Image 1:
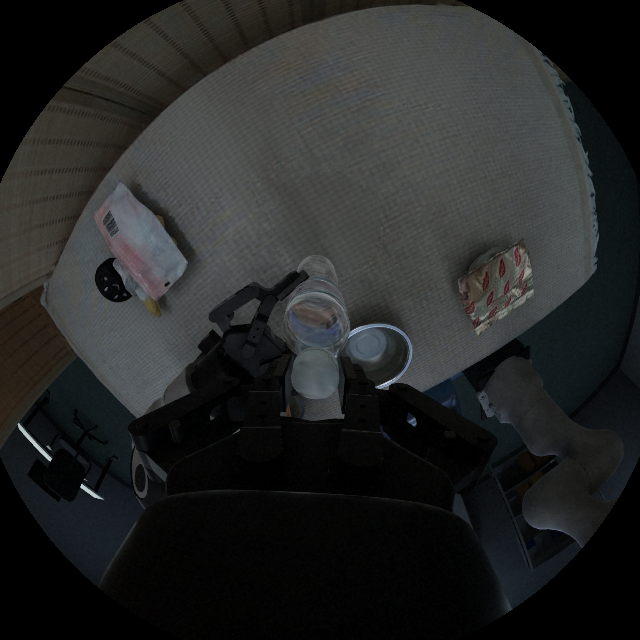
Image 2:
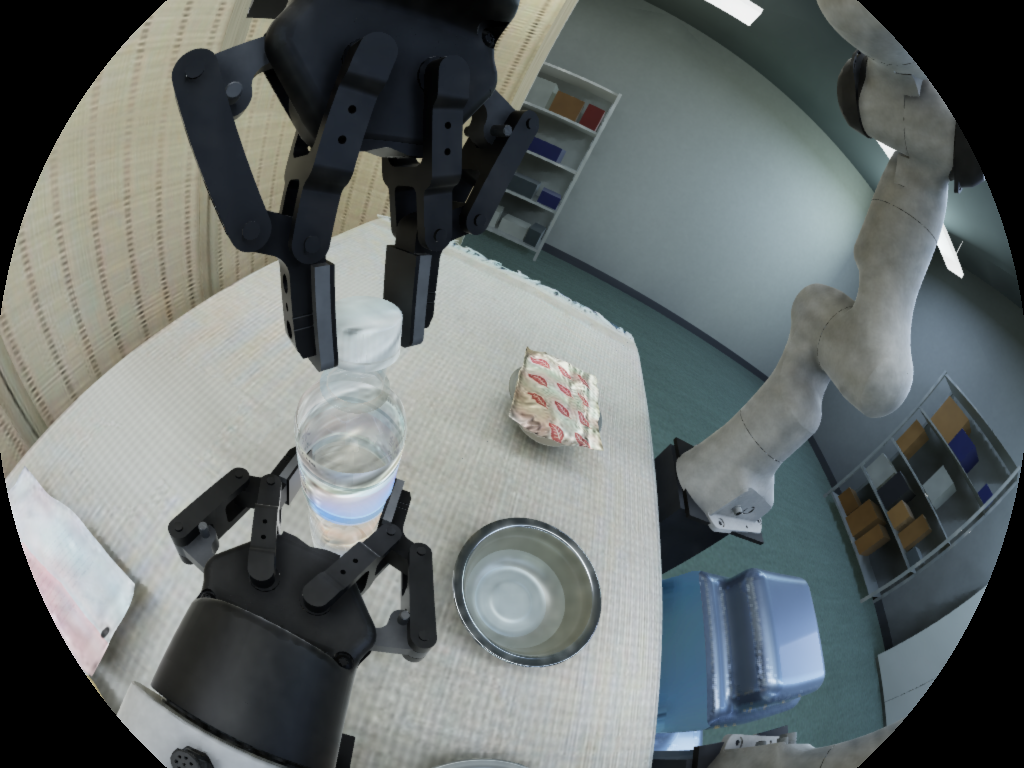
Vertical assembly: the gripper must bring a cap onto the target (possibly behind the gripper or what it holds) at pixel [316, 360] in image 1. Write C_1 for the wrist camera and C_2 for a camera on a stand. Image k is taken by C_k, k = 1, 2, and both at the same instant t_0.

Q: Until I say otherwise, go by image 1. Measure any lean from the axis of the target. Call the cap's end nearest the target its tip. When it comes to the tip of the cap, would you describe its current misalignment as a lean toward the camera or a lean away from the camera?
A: Away
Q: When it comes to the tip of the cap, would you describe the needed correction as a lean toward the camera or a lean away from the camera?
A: Toward
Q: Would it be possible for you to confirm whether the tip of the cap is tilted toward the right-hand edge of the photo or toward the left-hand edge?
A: It is tilted toward the right-hand edge.
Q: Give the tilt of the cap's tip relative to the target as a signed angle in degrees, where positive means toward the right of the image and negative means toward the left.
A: +2°
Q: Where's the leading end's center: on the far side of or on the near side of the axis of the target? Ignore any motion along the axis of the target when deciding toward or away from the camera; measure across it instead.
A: Far side
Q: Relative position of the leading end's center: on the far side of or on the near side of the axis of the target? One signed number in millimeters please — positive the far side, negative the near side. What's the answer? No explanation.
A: 2.1
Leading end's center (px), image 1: (315, 367)
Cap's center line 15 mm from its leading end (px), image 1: (314, 379)
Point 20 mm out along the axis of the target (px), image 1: (316, 380)
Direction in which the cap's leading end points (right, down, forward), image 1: [0.02, -0.30, 0.95]
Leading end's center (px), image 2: (361, 349)
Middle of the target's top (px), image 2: (359, 355)
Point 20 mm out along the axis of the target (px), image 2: (366, 314)
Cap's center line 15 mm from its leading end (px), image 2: (362, 314)
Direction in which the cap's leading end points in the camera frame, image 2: [-0.24, 0.79, 0.57]
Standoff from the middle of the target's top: 5.2 mm
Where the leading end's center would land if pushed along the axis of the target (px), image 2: (360, 359)
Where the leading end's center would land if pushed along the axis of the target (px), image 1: (315, 363)
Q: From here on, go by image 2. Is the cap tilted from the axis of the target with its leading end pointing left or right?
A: Right
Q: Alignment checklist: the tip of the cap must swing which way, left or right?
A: left
